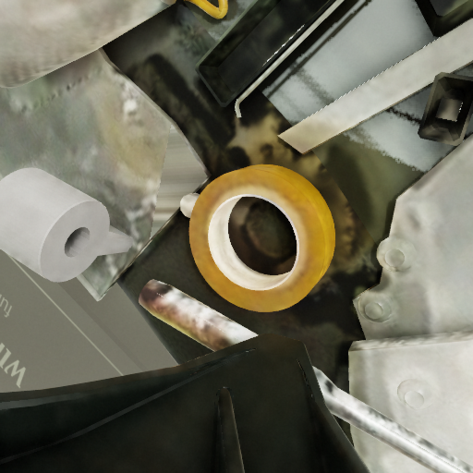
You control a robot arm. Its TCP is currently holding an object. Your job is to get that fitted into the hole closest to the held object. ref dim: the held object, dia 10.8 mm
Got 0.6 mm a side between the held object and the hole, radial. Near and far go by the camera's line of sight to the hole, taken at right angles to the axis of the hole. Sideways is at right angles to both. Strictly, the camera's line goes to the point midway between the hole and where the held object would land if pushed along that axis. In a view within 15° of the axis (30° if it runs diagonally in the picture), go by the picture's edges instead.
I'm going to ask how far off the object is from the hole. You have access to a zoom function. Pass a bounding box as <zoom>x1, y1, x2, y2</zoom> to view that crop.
<zoom>20, 110, 260, 350</zoom>
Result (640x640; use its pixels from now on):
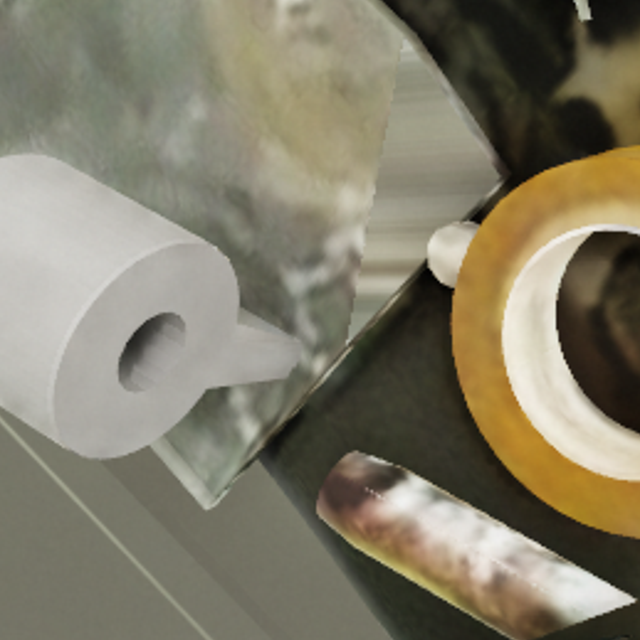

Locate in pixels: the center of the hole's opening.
(153, 352)

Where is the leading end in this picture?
(340, 484)

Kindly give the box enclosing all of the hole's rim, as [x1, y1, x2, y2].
[117, 311, 186, 392]

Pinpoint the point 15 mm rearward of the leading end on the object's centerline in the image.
(443, 543)

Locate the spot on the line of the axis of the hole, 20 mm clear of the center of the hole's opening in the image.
(268, 422)

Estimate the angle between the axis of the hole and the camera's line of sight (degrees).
55

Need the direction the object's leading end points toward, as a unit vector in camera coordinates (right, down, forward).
[-0.85, -0.42, 0.31]

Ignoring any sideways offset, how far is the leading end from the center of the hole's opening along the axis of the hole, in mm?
35 mm

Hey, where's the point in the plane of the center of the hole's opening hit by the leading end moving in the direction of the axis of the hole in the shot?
(128, 355)

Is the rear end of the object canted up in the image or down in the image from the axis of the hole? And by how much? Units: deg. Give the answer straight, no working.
1 deg up

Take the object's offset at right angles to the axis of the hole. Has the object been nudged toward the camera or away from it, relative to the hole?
Toward it

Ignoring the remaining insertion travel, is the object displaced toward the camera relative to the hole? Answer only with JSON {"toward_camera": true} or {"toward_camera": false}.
{"toward_camera": true}

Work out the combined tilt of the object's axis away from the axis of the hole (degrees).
1
